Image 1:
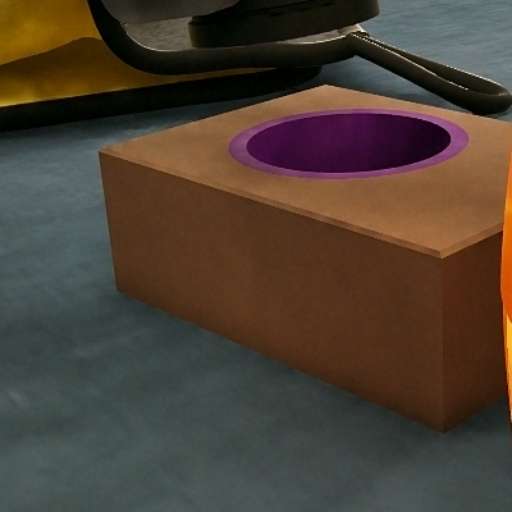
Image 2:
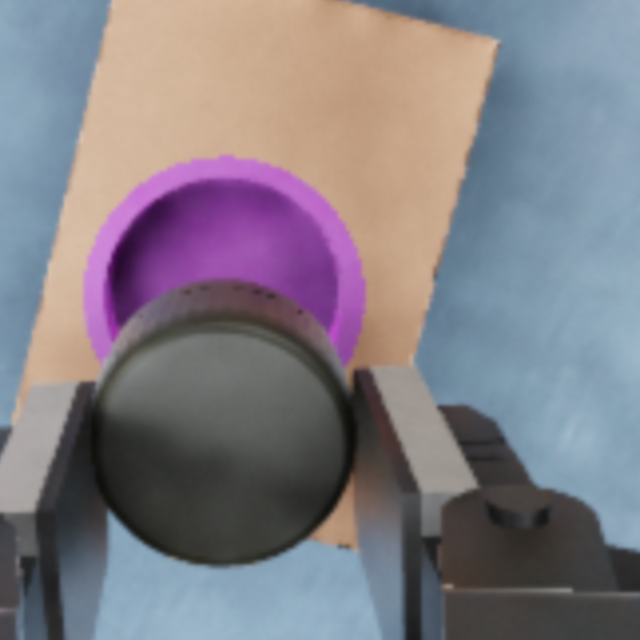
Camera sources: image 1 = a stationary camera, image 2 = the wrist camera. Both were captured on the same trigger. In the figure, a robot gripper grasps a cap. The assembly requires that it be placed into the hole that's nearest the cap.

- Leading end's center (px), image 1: (286, 30)
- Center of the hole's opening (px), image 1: (348, 140)
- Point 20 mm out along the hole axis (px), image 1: (342, 8)
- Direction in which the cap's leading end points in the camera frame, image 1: [0.16, 0.93, 0.32]
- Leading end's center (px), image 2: (223, 397)
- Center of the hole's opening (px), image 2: (223, 298)
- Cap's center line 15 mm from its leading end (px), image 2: (221, 441)
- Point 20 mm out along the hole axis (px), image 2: (222, 316)
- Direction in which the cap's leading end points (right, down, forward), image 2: [0.02, -0.25, 0.97]
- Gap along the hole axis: 16.1 mm
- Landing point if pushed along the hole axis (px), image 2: (224, 375)
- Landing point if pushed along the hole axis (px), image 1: (292, 133)
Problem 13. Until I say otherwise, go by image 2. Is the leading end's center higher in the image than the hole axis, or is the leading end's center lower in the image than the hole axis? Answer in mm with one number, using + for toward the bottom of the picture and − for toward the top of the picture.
+10.1
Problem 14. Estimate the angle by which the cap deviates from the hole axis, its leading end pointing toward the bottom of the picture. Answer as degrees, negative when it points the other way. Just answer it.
-8
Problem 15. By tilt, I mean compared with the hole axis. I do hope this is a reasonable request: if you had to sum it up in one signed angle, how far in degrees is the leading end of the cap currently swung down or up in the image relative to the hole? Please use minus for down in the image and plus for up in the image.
+8°
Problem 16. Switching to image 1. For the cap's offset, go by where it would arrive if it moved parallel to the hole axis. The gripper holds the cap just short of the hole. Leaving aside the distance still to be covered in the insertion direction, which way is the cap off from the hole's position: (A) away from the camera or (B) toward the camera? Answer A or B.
A
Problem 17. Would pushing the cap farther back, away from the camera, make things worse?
Yes
